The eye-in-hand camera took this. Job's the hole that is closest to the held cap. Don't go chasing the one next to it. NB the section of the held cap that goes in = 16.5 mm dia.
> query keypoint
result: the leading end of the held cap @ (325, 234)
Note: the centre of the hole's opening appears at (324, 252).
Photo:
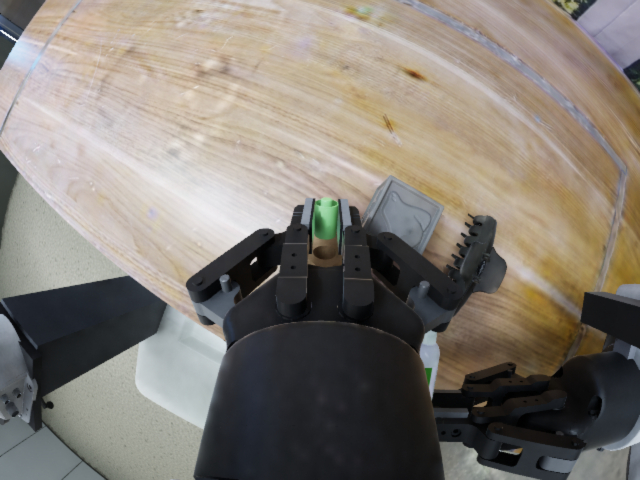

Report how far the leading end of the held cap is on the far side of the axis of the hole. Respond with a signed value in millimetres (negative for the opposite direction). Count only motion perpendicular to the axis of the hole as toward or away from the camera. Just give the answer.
-1.6
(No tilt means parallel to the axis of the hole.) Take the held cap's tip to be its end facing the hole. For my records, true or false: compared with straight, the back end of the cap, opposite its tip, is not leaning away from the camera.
False
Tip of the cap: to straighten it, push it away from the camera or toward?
Away
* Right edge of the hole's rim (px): (336, 253)
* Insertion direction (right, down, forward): [-0.04, 0.82, 0.56]
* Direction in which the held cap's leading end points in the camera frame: [-0.03, 0.89, 0.46]
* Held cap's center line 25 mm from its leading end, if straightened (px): (327, 203)
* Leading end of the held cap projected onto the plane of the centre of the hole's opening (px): (324, 253)
